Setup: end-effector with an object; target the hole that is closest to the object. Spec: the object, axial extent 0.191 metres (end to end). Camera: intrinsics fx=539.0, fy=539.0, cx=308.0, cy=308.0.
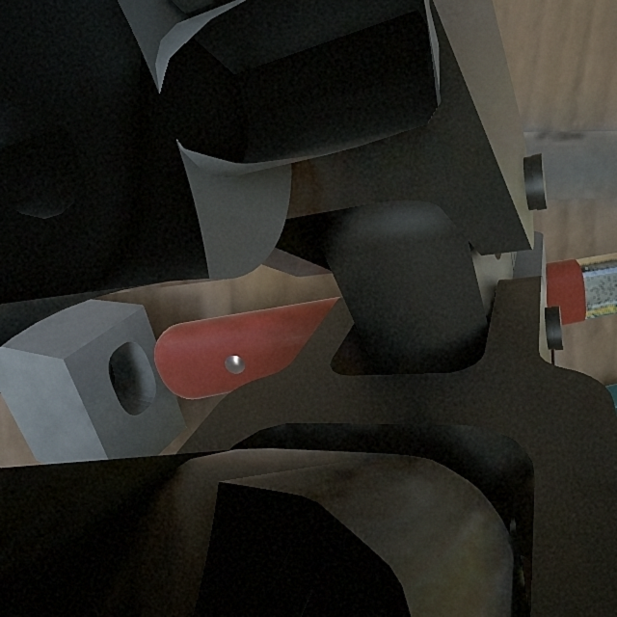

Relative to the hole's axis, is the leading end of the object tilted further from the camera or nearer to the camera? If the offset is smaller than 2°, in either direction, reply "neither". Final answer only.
nearer
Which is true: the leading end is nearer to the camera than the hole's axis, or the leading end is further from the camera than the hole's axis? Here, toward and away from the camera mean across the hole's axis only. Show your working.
Leading end at [161, 366], hole at [133, 378]
Gap along the axis ≈ 10.3 mm
Pushed straight in, it lands at [129, 360]
Its miss has a component of 8.6 px nearer to the camera
Scale that way ≈ 3.32 px/mm
Offset = 8.6 / 3.32 = 2.6 mm
Final answer: nearer
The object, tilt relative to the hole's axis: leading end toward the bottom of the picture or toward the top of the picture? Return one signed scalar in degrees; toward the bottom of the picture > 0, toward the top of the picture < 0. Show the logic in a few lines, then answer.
Leading end at [161, 366]
50 mm back along its center line: [385, 326]
If it were straight, that would be at [368, 405]
The difference has a component of 86.3 px toward the top of the picture
At about 5.33 px/mm, that's 86.3 / 5.33 = 16.2 mm
Its rear end leans asin(16.2 / 50) = 19° that way, so its leading end points toward the bottom of the picture
Final answer: 19
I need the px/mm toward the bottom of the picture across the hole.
4.4
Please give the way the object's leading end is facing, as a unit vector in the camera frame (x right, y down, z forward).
[-0.96, 0.18, 0.22]
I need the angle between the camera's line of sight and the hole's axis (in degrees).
43
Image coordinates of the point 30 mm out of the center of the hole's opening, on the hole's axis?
[234, 400]
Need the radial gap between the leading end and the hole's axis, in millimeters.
4.7
